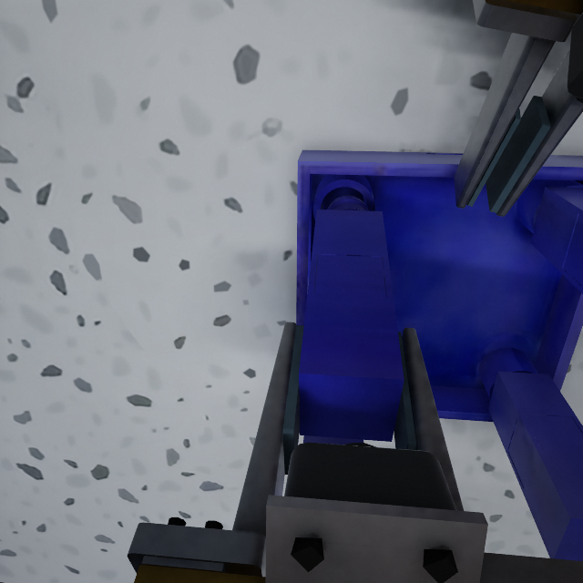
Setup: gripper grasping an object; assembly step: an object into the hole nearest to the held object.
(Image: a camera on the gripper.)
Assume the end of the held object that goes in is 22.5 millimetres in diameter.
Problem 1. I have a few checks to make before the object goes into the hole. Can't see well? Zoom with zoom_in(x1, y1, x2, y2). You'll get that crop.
zoom_in(260, 150, 430, 320)
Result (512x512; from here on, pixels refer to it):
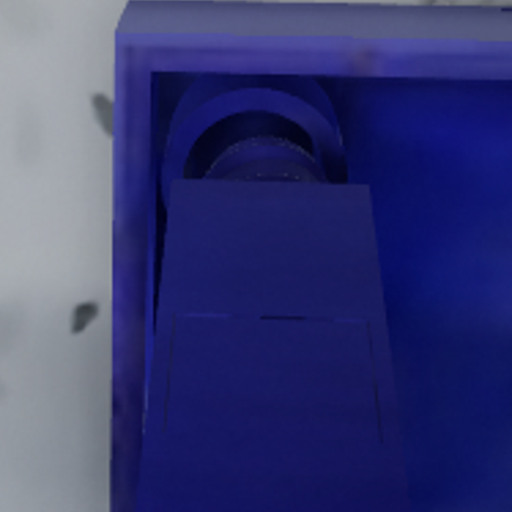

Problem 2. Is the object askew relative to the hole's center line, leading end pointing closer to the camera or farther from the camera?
closer

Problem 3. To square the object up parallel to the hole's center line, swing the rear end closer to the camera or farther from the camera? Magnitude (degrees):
closer, 11°
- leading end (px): [264, 189]
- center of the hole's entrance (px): [253, 181]
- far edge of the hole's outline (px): [255, 249]
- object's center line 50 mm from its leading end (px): [264, 355]
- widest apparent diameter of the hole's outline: 144 px
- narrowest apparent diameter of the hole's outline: 137 px
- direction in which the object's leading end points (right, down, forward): [0.09, -0.61, 0.79]
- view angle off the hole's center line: 17°
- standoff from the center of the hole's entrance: 5 mm
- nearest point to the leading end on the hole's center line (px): [253, 189]
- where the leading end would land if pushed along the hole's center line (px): [263, 181]
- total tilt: 11°
